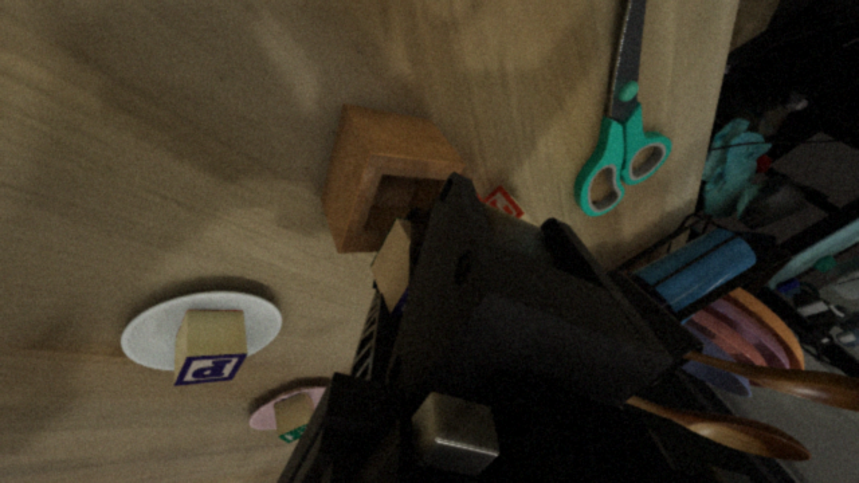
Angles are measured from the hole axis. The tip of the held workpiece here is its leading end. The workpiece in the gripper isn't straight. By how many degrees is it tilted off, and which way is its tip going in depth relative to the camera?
7°, tip away from the camera
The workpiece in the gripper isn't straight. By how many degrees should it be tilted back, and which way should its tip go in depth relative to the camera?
7°, tip toward the camera
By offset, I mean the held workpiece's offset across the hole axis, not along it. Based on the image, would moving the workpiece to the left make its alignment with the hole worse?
Yes
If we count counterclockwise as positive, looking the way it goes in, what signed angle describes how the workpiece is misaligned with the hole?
-10°
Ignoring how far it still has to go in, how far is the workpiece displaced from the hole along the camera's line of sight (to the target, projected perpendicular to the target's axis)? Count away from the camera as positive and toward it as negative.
+17 mm
